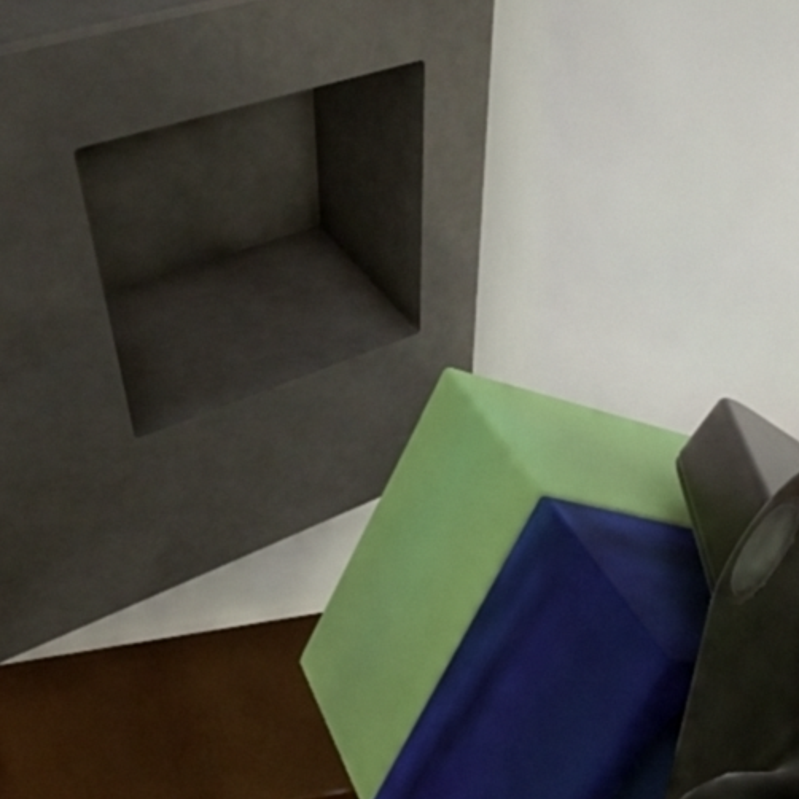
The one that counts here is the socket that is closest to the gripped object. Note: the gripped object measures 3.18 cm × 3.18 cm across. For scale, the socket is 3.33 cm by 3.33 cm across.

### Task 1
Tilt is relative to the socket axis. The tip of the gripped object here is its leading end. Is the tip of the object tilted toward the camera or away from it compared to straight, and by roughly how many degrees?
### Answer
Away from the camera, 16°
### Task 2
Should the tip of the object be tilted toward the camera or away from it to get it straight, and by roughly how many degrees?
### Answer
Toward the camera, 16°
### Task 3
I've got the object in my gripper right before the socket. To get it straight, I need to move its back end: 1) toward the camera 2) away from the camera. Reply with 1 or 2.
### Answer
2
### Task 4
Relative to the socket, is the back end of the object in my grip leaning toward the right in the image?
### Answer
No
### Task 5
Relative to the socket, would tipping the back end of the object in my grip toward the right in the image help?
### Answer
Yes
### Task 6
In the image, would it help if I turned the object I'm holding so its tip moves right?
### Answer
No
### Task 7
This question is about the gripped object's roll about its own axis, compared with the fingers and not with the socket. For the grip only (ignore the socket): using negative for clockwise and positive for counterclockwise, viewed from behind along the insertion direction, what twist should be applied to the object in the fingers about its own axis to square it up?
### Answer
-8°
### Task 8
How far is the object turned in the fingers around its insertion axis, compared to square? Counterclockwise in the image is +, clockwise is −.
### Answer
8°
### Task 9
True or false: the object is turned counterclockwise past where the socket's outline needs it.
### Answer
False
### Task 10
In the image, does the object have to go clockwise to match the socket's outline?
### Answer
No.
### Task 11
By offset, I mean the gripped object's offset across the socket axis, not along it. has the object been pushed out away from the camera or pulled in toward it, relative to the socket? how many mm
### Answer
pushed out away from the camera, 15 mm
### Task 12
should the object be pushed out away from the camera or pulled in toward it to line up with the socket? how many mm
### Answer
pulled in toward the camera, 15 mm
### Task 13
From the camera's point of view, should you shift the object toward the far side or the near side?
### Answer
The near side
